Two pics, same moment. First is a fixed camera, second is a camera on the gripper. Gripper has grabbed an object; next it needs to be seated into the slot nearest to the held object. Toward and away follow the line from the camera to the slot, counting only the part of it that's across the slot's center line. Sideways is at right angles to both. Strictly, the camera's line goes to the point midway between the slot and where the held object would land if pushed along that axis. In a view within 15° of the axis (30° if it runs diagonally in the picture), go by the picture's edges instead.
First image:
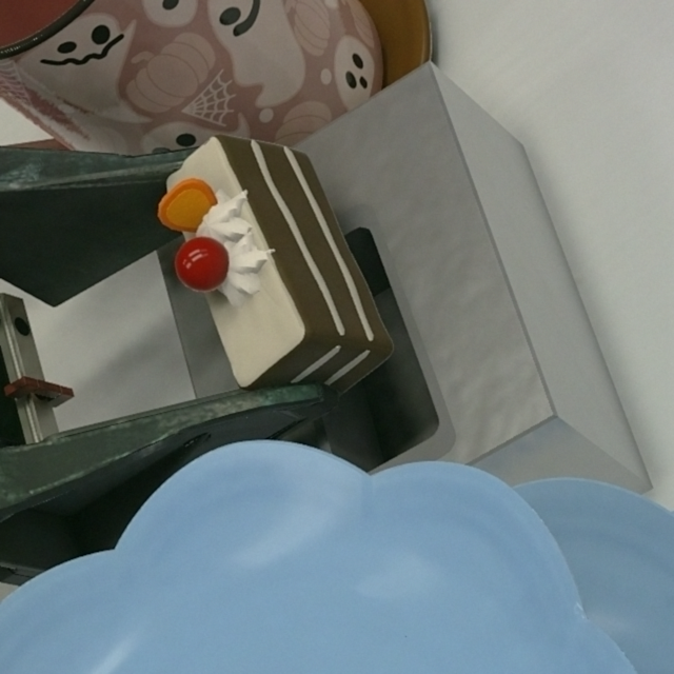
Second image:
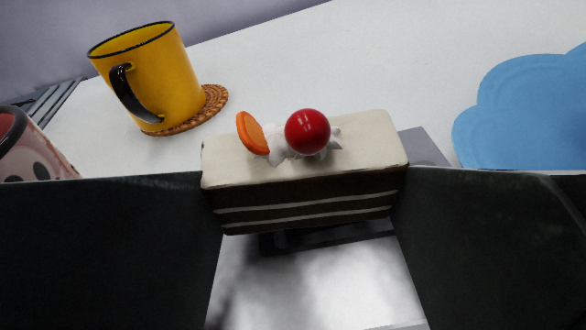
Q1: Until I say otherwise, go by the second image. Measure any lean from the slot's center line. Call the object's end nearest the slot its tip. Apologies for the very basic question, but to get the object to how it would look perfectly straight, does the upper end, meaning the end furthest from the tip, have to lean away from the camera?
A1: Yes

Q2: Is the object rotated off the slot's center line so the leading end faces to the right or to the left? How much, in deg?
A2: Left, 9°

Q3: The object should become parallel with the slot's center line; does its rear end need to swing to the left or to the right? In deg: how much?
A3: Left, 9°

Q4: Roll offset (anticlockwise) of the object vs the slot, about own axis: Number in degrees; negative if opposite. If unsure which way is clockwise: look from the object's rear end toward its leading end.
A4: 0
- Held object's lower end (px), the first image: x=322, y=276
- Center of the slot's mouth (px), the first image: x=357, y=350
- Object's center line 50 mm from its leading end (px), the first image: x=186, y=248
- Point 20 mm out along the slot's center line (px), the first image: x=315, y=321
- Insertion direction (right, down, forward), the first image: [0.53, 0.37, 0.76]
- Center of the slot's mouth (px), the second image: x=352, y=207
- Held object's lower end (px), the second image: x=302, y=201
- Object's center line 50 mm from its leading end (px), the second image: x=297, y=112
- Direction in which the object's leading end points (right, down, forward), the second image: [0.05, 0.59, 0.80]
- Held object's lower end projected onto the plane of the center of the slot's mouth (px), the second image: x=307, y=215
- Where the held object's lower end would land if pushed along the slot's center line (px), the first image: x=340, y=289
